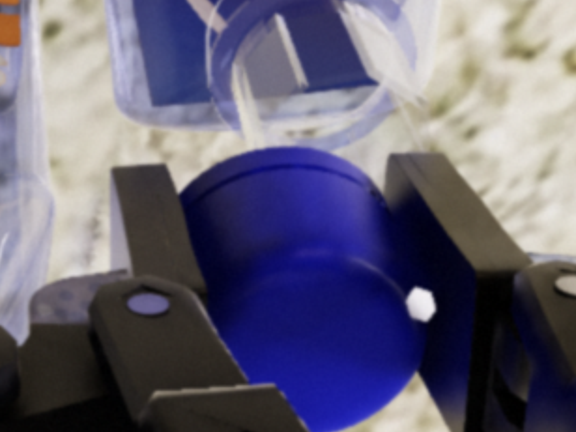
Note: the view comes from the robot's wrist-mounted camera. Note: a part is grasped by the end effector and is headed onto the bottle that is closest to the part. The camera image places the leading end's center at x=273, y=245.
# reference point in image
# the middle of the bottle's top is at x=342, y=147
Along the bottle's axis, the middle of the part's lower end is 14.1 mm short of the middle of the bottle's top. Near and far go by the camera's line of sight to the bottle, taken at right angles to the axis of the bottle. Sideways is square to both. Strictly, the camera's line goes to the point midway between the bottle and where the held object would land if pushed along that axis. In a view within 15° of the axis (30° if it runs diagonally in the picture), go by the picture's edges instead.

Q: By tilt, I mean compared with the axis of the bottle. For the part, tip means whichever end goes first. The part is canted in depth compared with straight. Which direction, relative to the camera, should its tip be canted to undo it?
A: Toward the camera
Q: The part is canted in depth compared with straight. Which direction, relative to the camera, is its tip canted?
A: Away from the camera
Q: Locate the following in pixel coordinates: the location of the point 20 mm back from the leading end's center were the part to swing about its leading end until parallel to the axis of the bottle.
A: x=302, y=349
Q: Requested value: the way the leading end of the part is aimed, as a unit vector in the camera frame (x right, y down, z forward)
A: [-0.04, -0.55, 0.83]
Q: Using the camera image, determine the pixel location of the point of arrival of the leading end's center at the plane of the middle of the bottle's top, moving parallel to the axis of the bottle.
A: x=255, y=183
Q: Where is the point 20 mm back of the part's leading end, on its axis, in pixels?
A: x=301, y=345
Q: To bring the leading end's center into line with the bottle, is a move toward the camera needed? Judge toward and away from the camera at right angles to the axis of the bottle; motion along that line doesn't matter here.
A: Yes
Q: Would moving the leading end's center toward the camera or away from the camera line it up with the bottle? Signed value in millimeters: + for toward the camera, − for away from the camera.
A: 1.2
